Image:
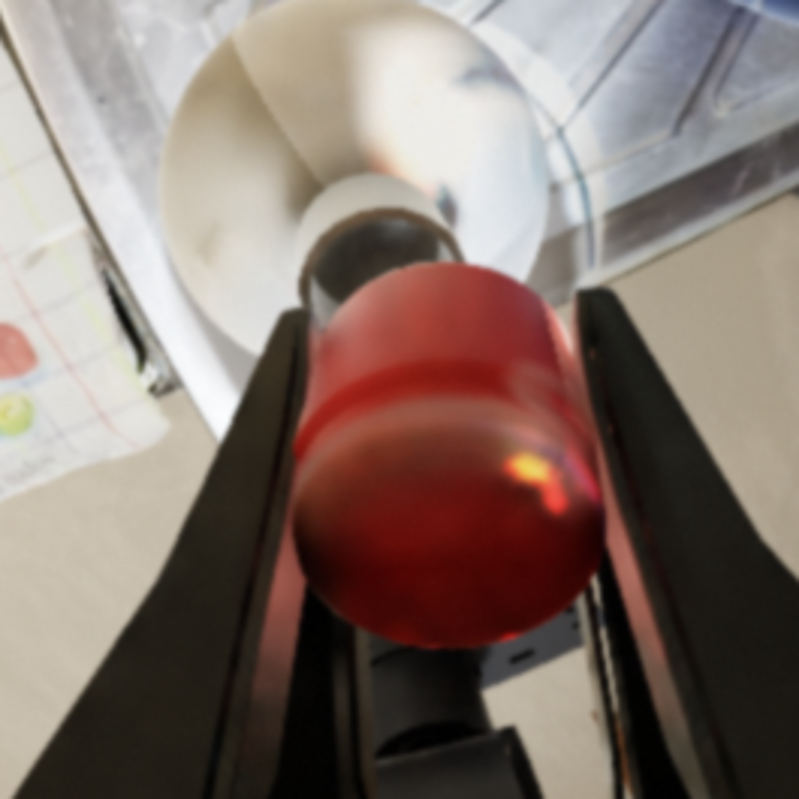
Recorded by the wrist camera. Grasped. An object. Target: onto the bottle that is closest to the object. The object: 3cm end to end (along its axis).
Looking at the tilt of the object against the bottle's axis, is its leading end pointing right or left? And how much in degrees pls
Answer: right, 10 degrees

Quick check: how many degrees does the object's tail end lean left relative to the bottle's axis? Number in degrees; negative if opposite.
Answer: 10

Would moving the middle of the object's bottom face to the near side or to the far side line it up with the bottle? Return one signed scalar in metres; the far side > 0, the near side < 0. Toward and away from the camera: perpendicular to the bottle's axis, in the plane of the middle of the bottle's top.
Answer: -0.0026

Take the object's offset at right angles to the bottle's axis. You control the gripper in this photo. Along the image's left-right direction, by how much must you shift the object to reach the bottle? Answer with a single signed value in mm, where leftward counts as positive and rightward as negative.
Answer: +3.4 mm

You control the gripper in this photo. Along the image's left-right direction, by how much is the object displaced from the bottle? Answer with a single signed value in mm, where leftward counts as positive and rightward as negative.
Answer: -3.4 mm
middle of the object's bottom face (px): (445, 373)
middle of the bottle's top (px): (385, 289)
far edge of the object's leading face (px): (480, 471)
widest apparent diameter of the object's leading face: 255 px
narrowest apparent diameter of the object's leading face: 217 px
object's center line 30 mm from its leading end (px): (451, 561)
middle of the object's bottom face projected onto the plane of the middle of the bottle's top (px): (415, 298)
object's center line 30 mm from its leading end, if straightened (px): (519, 550)
